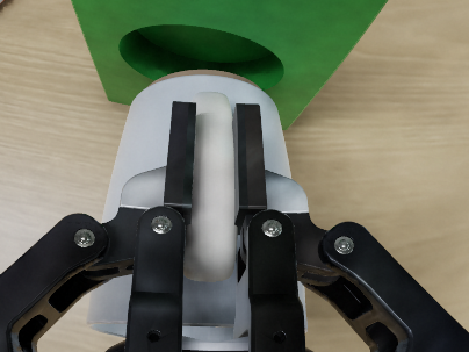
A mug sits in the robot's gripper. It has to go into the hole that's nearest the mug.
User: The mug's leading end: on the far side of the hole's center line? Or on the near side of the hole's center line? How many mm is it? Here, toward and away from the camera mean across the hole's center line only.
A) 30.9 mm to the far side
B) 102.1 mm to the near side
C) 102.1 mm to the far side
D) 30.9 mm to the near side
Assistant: A

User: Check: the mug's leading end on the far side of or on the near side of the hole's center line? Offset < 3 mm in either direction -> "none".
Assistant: far side

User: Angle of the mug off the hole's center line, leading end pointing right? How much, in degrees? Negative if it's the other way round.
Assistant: -6

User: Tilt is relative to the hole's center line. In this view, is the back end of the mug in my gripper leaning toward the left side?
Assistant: No

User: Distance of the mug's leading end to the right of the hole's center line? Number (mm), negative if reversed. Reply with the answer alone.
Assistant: 5.7

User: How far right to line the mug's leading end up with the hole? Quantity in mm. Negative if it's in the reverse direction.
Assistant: -5.7

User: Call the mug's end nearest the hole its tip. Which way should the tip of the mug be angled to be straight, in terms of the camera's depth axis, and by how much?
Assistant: Toward the camera, 17°

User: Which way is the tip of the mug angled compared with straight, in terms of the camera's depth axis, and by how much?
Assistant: Away from the camera, 17°
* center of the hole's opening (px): (200, 65)
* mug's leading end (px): (204, 108)
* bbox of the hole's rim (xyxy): [119, 24, 284, 95]
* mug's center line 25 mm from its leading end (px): (203, 147)
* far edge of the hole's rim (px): (196, 92)
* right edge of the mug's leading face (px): (267, 112)
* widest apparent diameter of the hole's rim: 167 px
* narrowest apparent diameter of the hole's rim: 66 px
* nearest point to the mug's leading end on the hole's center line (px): (196, 87)
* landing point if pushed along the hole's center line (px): (207, 88)
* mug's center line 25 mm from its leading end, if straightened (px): (196, 151)
